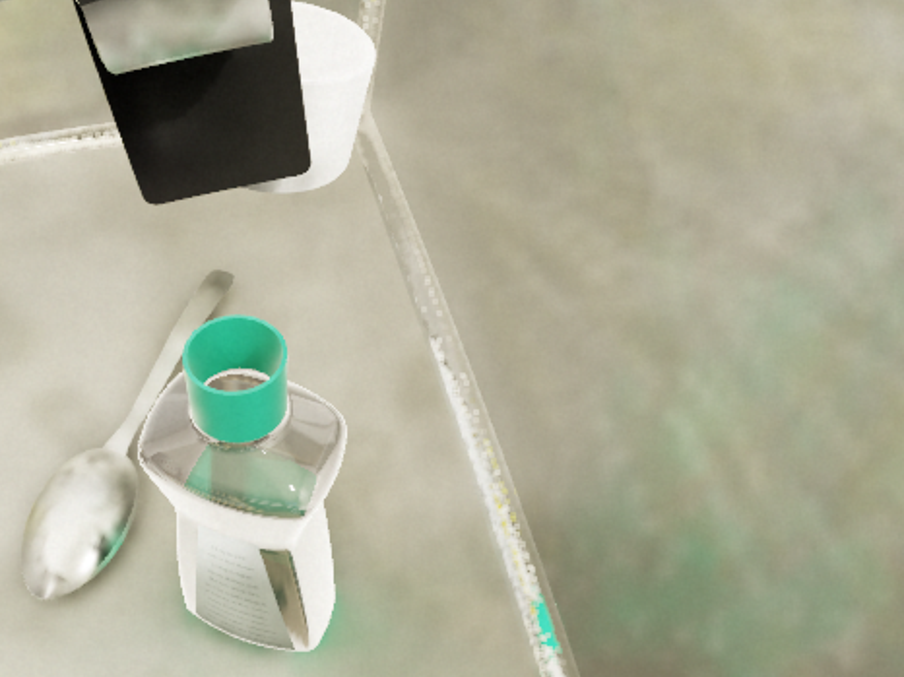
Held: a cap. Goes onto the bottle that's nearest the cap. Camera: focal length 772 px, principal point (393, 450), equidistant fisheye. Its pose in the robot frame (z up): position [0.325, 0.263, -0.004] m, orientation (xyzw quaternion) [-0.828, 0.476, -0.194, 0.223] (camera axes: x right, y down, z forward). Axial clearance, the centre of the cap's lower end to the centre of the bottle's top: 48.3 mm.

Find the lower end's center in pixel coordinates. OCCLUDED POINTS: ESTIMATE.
(270, 143)
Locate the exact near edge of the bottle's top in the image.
(236, 395)
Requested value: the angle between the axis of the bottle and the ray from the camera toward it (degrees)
41°
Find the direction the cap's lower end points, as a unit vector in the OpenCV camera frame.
[-0.24, 0.53, 0.82]
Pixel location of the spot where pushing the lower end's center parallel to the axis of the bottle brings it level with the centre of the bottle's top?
(272, 359)
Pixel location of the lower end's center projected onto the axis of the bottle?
(221, 138)
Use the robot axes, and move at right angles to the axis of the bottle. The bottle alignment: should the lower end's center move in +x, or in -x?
-x
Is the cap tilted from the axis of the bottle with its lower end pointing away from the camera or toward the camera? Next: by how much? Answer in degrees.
Away, 2°
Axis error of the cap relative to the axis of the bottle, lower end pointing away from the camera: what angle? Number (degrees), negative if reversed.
2
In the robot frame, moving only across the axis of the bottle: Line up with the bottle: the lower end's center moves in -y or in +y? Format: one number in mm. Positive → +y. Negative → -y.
6.8
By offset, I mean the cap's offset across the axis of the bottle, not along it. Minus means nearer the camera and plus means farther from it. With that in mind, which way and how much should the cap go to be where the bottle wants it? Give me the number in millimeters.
+2.0 mm
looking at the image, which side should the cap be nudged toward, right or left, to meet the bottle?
left
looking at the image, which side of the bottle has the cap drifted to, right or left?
right
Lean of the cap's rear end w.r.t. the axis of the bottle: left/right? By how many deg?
Right, 7°
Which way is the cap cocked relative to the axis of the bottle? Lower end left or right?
Left
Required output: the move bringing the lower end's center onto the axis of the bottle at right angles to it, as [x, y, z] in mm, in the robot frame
[-2.6, 6.8, 0.0]
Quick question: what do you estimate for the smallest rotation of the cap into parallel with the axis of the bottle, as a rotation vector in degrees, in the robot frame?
[-7, -3, 0]
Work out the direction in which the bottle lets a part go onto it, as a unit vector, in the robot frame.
[0.00, 0.00, -1.00]
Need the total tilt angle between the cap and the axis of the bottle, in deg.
8°
